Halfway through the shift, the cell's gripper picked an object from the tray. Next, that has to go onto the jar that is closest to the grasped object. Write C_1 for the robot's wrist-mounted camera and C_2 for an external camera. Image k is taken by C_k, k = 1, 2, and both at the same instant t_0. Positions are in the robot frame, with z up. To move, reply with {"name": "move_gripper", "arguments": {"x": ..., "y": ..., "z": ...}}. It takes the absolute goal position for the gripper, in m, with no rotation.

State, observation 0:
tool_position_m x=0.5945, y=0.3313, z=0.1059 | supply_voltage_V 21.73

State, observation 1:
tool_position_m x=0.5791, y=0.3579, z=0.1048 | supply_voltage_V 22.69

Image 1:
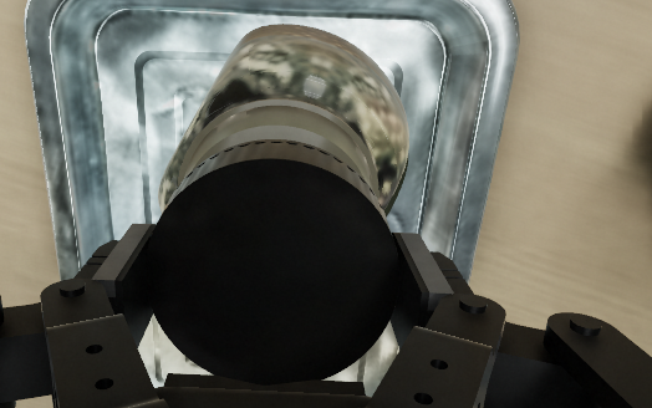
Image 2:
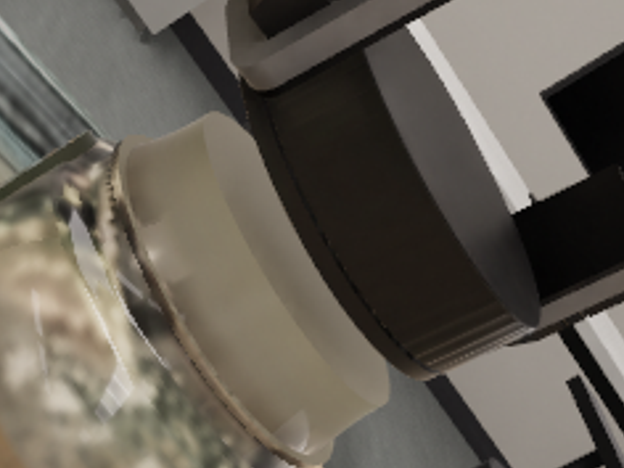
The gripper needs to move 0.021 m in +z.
{"name": "move_gripper", "arguments": {"x": 0.5791, "y": 0.3579, "z": 0.1258}}
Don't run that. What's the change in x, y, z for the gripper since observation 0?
x=-0.0154, y=0.0266, z=-0.0011
